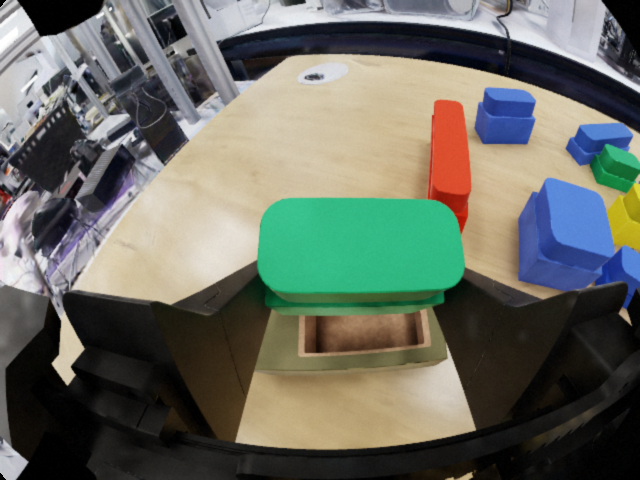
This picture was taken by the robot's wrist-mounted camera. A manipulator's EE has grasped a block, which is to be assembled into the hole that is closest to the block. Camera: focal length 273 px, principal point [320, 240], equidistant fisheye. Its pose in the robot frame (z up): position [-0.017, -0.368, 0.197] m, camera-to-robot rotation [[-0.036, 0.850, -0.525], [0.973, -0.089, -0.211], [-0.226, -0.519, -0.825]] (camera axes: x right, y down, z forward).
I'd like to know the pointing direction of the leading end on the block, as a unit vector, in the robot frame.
[-0.20, -0.22, -0.96]

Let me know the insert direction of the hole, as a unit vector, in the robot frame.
[0.00, 0.00, -1.00]

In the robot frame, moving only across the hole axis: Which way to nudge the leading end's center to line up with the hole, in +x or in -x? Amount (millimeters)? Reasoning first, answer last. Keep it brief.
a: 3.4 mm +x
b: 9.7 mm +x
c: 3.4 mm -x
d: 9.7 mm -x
Move right ≈ 0.6 mm, along [-0.30, 0.96, 0.00]
Move away from the camera ≈ -10.3 mm, along [-0.96, -0.30, 0.00]
x: 0.6 × -0.3 + -10.3 × -0.96 = 9.7 mm
Answer: b

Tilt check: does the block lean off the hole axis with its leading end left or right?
left

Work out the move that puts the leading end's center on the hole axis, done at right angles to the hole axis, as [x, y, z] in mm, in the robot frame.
[9.6, 3.6, 0.0]

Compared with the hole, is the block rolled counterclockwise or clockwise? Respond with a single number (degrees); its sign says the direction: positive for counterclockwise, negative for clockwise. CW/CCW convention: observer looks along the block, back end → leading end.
-2

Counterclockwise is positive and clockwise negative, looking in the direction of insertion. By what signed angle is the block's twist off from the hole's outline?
-2°

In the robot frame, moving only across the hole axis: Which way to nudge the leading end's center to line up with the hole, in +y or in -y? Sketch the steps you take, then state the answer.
Move right ≈ 0.6 mm, along [-0.30, 0.96, 0.00]
Move away from the camera ≈ -10.3 mm, along [-0.96, -0.30, 0.00]
y: 0.6 × 0.96 + -10.3 × -0.3 = 3.7 mm
Answer: +y

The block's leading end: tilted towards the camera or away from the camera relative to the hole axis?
away

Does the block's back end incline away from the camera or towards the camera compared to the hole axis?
towards

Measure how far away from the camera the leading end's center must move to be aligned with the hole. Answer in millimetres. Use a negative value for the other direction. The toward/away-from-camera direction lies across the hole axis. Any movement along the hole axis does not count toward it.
-10.3

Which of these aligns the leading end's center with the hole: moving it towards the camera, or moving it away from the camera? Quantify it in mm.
10.3 mm towards

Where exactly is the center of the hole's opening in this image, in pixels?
[362, 319]

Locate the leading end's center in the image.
[348, 282]

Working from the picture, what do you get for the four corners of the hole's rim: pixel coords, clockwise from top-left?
[305, 295], [416, 283], [424, 343], [304, 353]

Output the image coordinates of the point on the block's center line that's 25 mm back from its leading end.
[353, 270]

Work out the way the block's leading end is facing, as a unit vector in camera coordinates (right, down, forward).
[0.01, 0.34, 0.94]

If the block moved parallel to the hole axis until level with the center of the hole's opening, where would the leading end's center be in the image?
[355, 304]

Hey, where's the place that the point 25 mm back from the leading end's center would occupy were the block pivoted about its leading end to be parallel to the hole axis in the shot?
[339, 259]
